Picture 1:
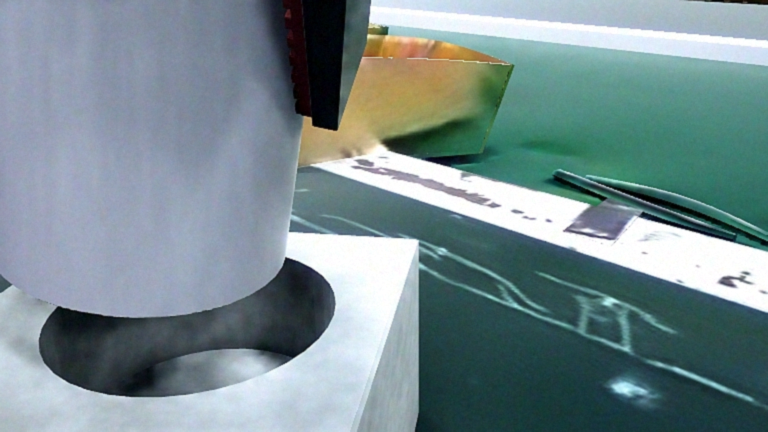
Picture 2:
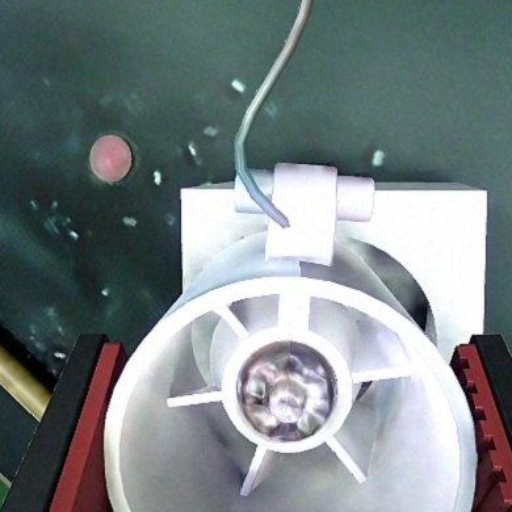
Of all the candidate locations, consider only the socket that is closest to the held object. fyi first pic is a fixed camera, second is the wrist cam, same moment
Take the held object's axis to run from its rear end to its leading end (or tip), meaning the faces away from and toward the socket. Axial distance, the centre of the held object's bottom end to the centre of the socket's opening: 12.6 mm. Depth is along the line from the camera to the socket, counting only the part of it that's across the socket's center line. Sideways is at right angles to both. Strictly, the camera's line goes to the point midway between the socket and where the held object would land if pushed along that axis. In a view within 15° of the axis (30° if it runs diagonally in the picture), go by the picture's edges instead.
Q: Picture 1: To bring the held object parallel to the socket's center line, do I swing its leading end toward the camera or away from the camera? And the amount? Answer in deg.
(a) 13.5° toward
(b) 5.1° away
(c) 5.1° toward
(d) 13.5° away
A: c

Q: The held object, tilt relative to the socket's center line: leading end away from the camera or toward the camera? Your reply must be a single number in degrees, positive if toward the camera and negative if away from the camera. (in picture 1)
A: -5.1

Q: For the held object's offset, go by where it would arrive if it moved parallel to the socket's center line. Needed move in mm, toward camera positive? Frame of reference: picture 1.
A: 8.4 mm

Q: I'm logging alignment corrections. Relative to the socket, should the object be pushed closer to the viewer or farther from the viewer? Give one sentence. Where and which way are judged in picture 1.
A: It should be pushed closer to the viewer.

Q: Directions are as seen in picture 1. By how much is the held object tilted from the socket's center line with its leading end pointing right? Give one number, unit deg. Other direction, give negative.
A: -9.2

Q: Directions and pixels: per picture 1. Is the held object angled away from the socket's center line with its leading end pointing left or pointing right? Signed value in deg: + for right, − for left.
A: -9.2
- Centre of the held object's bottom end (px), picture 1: [147, 242]
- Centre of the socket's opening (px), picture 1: [193, 310]
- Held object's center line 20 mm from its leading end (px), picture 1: [150, 149]
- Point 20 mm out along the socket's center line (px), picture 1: [181, 218]
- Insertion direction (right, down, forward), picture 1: [0.02, 0.92, 0.38]
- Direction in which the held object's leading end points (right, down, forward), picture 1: [-0.16, 0.90, 0.40]
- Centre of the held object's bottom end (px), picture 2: [287, 334]
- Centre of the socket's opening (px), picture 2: [330, 335]
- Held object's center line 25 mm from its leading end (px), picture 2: [286, 375]
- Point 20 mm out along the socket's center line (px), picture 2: [322, 363]
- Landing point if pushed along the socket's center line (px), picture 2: [295, 319]
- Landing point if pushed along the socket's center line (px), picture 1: [156, 297]
